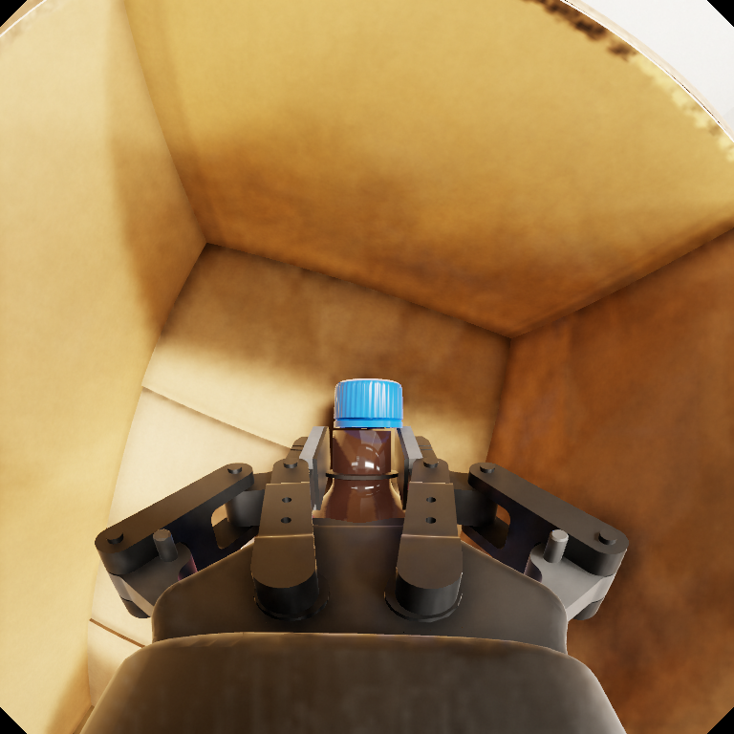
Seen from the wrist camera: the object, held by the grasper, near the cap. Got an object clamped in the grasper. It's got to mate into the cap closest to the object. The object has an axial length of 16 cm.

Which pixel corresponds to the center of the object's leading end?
[362, 430]
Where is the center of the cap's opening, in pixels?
[368, 427]
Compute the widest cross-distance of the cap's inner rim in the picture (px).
59 px
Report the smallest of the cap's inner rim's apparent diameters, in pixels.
2 px
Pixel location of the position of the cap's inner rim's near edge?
[368, 427]
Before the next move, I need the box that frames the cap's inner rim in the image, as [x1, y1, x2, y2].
[338, 427, 398, 428]
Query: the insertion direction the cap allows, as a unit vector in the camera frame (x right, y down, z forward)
[0.01, -0.98, 0.20]
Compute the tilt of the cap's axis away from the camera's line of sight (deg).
89°
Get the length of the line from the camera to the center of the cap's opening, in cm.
15.1 cm
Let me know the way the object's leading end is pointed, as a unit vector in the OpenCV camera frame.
[0.00, -0.98, 0.20]
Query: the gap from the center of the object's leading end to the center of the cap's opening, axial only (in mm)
1 mm
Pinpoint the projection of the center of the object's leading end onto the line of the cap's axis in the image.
[368, 431]
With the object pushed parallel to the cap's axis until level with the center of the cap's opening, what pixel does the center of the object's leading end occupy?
[362, 427]
